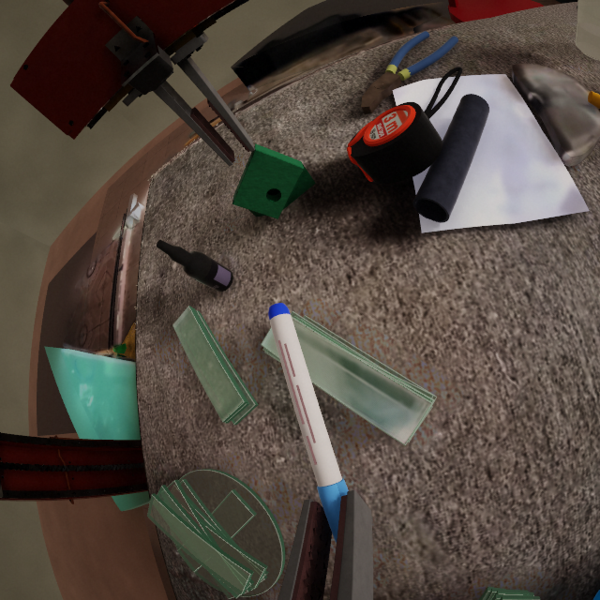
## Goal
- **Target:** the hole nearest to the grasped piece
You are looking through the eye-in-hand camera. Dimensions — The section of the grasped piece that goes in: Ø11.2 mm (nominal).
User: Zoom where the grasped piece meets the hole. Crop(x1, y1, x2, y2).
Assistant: crop(160, 100, 420, 360)
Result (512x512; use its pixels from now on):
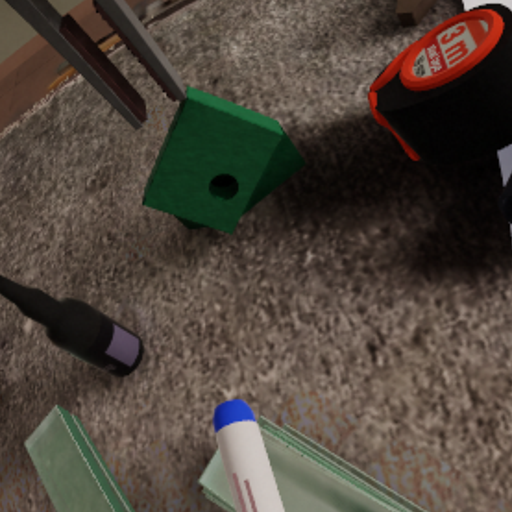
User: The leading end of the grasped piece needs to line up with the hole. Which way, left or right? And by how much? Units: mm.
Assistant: right, 6.4 mm
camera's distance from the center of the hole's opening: 27.8 cm
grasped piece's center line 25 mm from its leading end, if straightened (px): [235, 476]
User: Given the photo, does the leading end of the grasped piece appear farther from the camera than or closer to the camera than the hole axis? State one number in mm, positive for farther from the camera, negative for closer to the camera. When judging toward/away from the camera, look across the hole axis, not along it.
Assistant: -3.5
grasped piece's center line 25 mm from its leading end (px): [253, 488]
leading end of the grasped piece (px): [228, 401]
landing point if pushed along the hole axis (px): [209, 182]
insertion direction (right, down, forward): [-0.12, -0.69, 0.71]
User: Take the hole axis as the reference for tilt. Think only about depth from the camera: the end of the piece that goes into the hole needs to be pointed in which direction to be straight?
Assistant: Away from the camera
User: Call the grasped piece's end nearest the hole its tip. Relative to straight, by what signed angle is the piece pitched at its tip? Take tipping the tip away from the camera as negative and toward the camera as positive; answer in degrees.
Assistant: +20°
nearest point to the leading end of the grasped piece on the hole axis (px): [253, 408]
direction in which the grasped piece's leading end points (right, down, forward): [-0.28, -0.86, 0.42]
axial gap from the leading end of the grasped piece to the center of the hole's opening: 141.9 mm
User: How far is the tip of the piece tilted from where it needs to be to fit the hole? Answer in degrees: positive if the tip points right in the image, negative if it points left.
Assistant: -9°
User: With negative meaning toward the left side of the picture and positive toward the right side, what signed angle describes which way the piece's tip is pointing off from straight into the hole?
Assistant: -9°
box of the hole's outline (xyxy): [209, 174, 238, 200]
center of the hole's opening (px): [223, 187]
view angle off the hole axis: 24°
